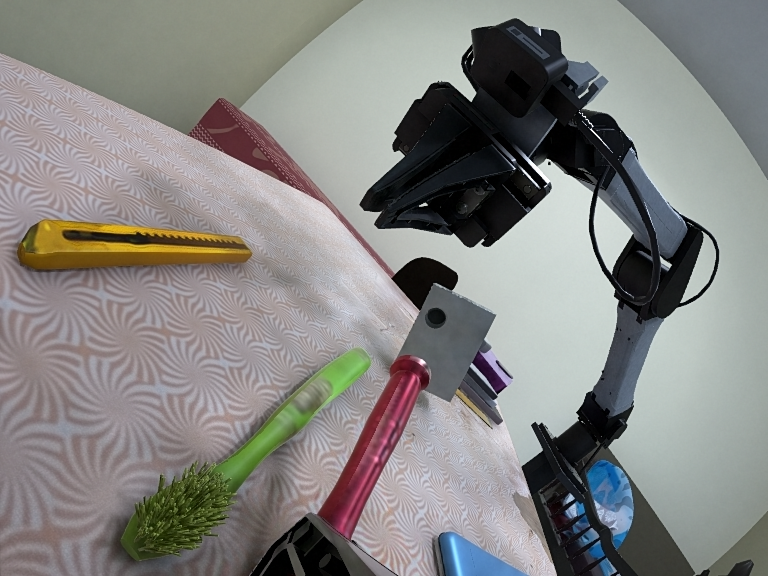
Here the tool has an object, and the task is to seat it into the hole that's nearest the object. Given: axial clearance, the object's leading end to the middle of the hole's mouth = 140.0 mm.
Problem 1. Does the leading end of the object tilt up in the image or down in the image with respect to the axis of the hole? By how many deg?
23° up

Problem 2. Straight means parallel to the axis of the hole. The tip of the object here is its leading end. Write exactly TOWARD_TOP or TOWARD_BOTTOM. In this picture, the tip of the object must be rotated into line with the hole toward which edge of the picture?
TOWARD_BOTTOM

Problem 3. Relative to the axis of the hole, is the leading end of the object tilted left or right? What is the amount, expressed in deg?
10° right

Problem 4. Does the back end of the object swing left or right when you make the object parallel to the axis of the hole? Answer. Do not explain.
right

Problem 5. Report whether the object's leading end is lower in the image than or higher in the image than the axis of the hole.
lower
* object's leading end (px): [412, 370]
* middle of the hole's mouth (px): [435, 318]
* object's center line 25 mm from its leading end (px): [387, 421]
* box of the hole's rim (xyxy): [424, 307, 445, 328]
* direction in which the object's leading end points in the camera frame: [0.34, -0.42, 0.84]
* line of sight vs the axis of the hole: 7°
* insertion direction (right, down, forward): [0.18, -0.03, 0.98]
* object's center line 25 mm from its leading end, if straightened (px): [402, 391]
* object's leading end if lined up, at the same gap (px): [415, 362]
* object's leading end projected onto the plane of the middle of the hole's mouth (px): [433, 321]
